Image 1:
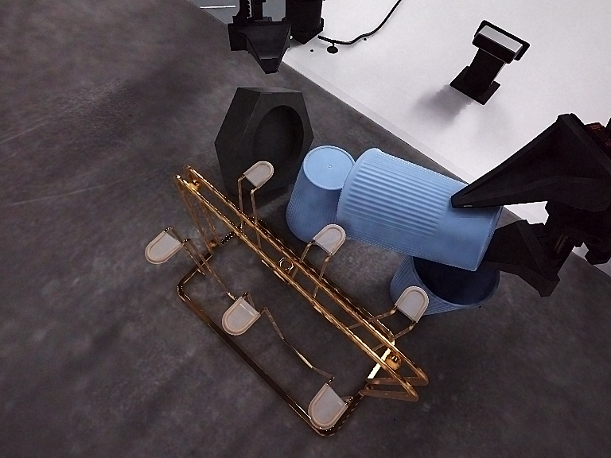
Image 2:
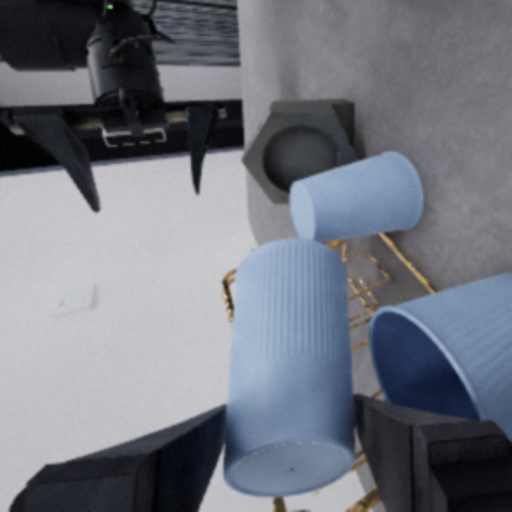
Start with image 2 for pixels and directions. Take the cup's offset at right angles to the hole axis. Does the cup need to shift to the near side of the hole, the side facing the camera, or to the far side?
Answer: near

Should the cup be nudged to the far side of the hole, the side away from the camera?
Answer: No

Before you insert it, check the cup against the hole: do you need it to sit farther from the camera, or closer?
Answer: Closer

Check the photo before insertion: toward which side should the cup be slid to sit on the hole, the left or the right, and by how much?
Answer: The right, 8 mm

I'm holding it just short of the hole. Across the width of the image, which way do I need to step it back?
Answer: To the right.

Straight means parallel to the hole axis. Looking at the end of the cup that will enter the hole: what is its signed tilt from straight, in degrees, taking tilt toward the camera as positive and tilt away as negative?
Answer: -3.1°

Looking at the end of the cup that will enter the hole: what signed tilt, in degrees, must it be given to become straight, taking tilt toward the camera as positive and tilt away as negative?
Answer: 3.1°
